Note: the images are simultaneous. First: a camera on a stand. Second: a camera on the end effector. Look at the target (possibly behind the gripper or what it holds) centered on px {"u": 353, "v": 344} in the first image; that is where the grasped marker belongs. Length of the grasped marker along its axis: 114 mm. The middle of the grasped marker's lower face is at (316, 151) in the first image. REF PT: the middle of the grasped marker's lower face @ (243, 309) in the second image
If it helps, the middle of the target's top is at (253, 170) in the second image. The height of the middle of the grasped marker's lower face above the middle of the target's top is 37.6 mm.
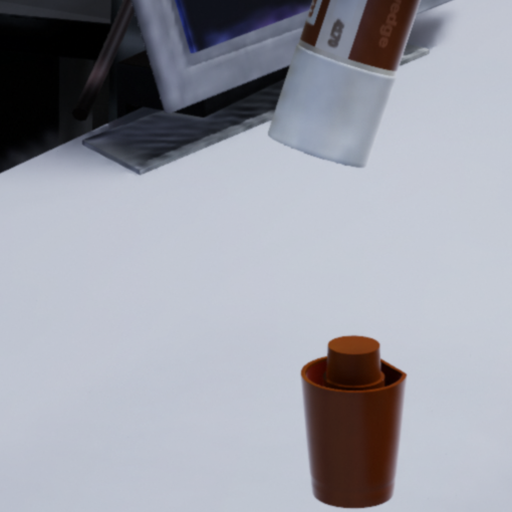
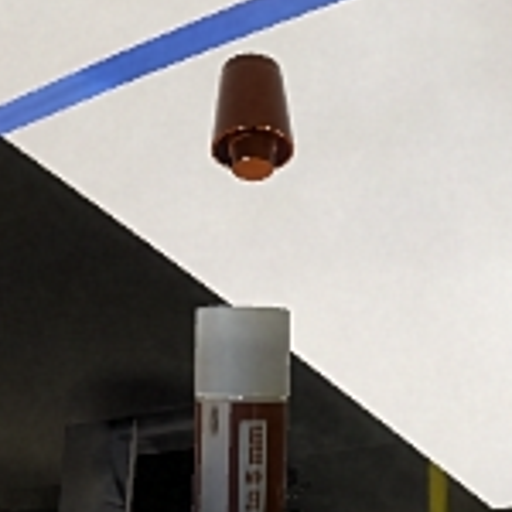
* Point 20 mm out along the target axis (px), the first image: (354, 236)
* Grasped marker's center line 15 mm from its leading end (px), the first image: (344, 68)
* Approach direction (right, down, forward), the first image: [0.01, 0.95, 0.30]
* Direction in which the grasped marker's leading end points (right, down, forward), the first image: [-0.31, 0.94, 0.12]
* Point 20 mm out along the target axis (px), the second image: (253, 250)
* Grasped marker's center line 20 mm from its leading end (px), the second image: (241, 414)
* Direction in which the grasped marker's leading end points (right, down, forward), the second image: [0.02, -1.00, 0.07]
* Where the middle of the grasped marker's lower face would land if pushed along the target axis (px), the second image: (243, 146)
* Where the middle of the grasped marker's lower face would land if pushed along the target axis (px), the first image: (316, 357)
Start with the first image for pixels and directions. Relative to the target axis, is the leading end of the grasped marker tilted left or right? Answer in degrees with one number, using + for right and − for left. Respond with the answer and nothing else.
-18
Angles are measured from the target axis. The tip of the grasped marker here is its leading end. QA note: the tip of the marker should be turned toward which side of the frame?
Right
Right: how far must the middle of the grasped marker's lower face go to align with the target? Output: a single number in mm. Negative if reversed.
6.5
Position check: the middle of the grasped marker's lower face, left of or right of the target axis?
Left
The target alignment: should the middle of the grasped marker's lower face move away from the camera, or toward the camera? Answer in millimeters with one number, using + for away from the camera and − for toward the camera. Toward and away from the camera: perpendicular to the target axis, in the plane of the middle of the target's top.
6.3
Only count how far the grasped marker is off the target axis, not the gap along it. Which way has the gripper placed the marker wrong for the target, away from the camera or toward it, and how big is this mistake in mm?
Toward the camera, 6.3 mm.
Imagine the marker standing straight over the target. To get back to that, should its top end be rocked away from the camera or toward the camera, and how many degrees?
Toward the camera, 11 degrees.
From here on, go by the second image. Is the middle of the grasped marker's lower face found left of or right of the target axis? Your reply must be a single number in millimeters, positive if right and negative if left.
-2.0
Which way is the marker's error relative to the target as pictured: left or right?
Left
